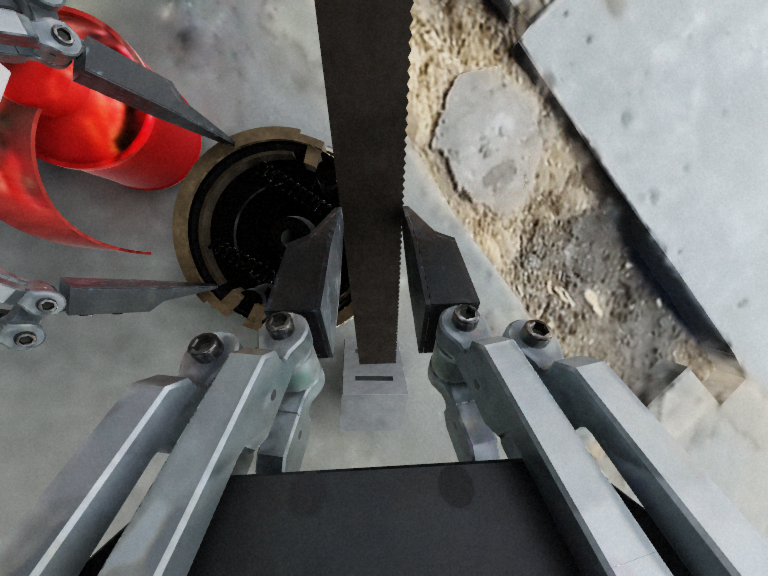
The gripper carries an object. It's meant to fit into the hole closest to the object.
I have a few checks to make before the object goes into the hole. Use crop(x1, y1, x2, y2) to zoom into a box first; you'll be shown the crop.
crop(290, 230, 490, 430)
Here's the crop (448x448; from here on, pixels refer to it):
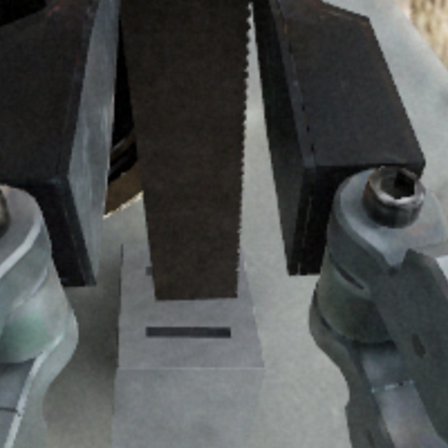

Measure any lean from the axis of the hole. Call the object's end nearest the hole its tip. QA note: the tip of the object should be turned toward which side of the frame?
Left

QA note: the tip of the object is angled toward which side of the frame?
Right

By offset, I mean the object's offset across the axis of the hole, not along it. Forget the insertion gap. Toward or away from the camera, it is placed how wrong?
Too much toward the camera

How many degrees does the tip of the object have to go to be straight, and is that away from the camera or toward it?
13°, toward the camera

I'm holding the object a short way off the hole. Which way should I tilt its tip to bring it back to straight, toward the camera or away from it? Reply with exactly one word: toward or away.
toward
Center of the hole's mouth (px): (188, 332)
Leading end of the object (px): (196, 297)
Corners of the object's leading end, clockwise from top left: (155, 296), (237, 293), (237, 298), (155, 301)
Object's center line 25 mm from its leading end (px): (194, 249)
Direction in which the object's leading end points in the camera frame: [0.00, 0.73, 0.69]
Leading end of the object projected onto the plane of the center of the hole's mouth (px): (190, 338)
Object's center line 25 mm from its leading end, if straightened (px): (206, 234)
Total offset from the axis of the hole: 2.7 mm
